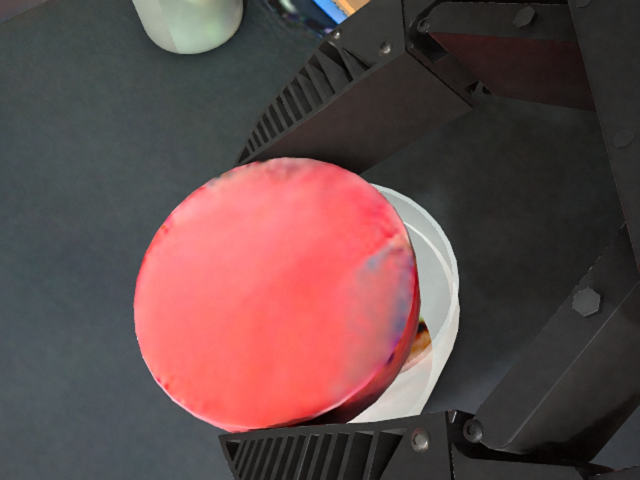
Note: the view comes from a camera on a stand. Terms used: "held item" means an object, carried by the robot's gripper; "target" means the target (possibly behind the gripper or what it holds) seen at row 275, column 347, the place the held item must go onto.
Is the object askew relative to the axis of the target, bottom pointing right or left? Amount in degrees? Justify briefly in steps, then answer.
Bottom at (284, 301)
10 mm back along its center line: (274, 287)
If it were straight, that would be at (280, 287)
The difference has a component of 5.3 px left
At about 4.04 px/mm, that's 5.3 / 4.04 = 1.3 mm
Its back end leans asin(1.3 / 10) = 7° that way, so its bottom points right
Answer: 7 degrees right

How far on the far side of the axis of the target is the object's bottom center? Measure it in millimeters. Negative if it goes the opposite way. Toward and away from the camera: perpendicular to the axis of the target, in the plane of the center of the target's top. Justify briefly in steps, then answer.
Bottom at (284, 301), target at (347, 275)
Gap along the axis ≈ 9.7 mm
Pushed straight on, it lands at (288, 313)
Its miss has a component of 26.8 px toward the camera
Scale that way ≈ 3.33 px/mm
Offset = 26.8 / 3.33 = 8.0 mm
Answer: -8.0

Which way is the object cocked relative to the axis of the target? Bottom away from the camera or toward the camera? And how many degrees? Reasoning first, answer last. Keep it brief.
Bottom at (284, 301)
10 mm back along its center line: (274, 287)
If it were straight, that would be at (280, 287)
The difference has a component of 0.9 px away from the camera
At about 3.73 px/mm, that's 0.9 / 3.73 = 0.2 mm
Its back end leans asin(0.2 / 10) = 1° that way, so its bottom points toward the camera
Answer: 1 degree toward
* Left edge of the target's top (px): (237, 295)
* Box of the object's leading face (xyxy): [159, 186, 420, 441]
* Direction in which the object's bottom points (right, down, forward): [0.19, 0.43, 0.88]
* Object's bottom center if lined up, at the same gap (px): (346, 261)
